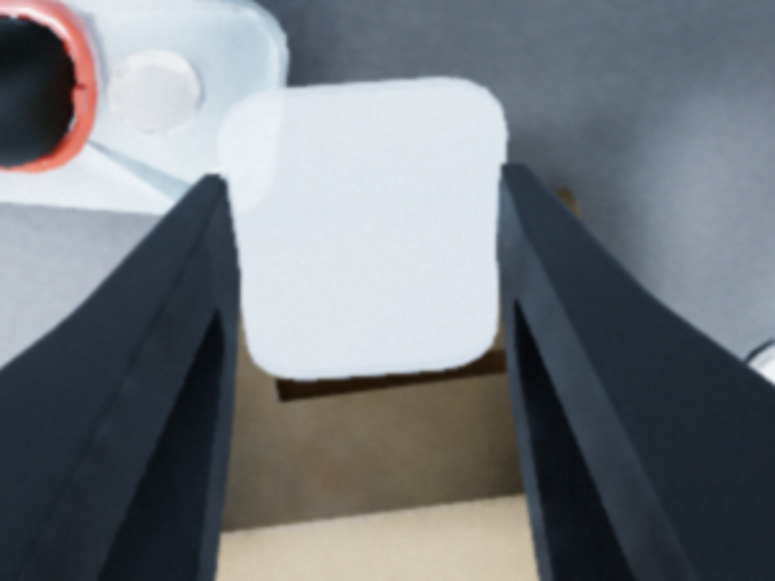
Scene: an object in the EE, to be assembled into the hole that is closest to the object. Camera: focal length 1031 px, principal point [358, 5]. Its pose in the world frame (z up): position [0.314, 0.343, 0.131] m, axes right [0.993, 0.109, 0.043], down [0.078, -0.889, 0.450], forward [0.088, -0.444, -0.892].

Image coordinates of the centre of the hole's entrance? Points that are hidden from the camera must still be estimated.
[401, 374]
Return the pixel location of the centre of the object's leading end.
[374, 369]
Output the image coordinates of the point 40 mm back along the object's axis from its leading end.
[361, 138]
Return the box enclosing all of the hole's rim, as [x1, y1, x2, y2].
[273, 346, 532, 403]
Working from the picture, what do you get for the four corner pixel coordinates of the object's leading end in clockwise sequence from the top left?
[276, 372], [470, 357], [472, 367], [276, 382]
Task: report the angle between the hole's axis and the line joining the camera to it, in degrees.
43°
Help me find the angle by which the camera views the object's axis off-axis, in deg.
36°
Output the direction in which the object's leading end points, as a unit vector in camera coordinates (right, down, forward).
[0.04, 0.82, 0.57]
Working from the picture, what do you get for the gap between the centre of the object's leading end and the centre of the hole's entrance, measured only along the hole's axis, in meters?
0.0015 m
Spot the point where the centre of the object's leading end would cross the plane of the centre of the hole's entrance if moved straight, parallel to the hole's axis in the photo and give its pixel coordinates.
[376, 378]
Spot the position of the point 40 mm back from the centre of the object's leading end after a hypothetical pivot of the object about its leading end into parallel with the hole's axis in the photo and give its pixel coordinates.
[325, 110]
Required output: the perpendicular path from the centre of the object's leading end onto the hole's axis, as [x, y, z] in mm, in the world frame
[3.2, 0.8, 0.0]
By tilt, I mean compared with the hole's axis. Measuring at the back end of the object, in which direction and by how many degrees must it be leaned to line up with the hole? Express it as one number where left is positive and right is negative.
+5°
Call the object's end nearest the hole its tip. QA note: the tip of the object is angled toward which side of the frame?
Left
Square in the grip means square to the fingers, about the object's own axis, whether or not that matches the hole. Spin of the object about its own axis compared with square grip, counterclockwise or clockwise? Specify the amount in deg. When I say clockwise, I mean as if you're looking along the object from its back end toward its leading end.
Counterclockwise, 3°
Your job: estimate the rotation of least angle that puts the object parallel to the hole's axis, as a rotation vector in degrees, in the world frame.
[-8, -2, 5]
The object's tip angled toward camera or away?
away
